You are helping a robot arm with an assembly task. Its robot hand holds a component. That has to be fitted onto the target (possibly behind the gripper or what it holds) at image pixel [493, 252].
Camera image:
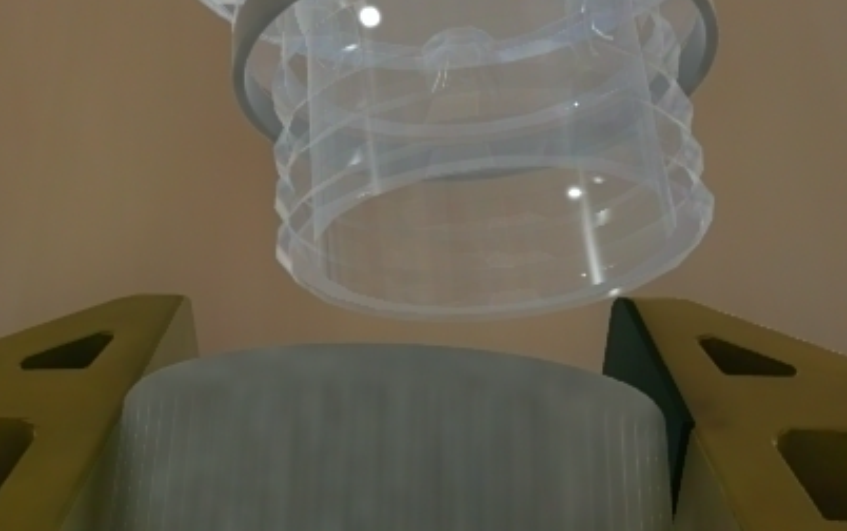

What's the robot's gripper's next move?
Tilt the component's back end 5 degrees right, pivoting on its leading end. Shift the component 7.7 mm right and 5.0 mm toward the camera. Then slide it straight on.
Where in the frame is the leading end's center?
[392, 420]
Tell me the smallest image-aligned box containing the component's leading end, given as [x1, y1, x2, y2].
[126, 341, 664, 475]
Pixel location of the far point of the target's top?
[492, 323]
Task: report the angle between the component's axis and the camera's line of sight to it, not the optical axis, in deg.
77 degrees
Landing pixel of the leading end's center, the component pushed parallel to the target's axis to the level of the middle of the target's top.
[383, 288]
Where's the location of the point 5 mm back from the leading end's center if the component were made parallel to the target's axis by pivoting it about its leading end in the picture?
[397, 501]
